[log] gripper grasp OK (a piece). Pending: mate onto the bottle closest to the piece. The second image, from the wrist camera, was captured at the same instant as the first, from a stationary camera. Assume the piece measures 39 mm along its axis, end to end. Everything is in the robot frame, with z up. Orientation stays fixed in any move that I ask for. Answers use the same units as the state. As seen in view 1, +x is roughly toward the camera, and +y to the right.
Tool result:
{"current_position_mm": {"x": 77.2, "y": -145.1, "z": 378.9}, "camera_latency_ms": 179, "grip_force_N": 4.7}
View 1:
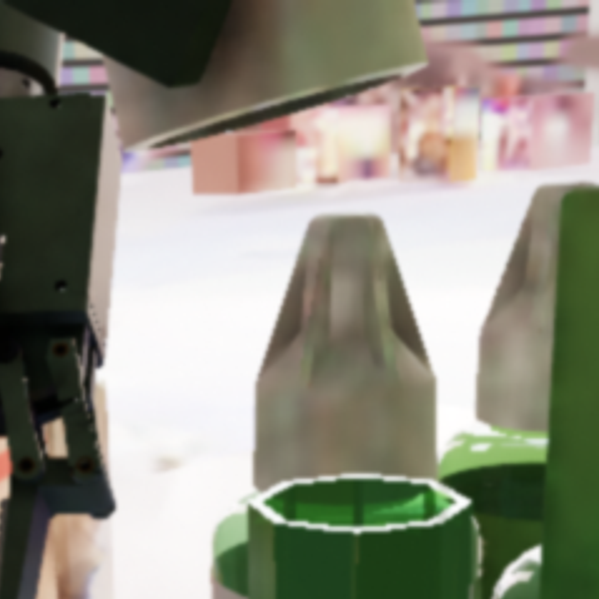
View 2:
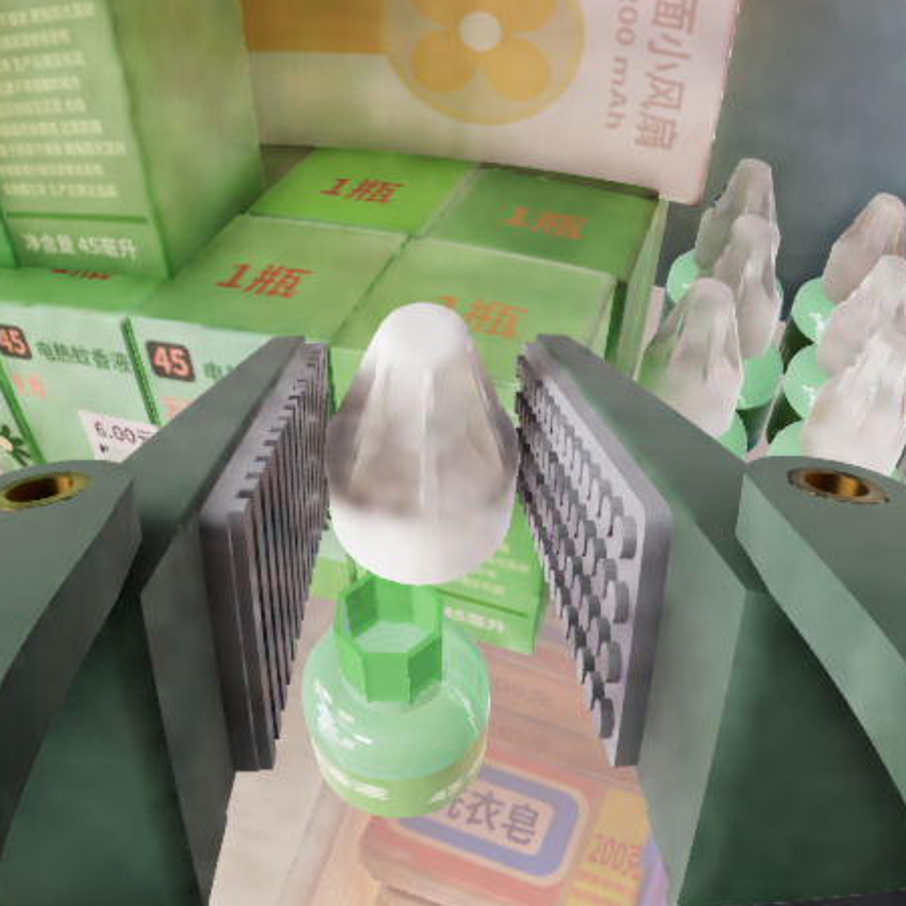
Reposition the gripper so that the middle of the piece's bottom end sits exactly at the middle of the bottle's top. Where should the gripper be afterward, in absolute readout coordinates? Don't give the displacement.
{"x": 74.2, "y": -136.8, "z": 342.4}

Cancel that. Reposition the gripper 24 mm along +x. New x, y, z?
{"x": 101.2, "y": -145.1, "z": 378.9}
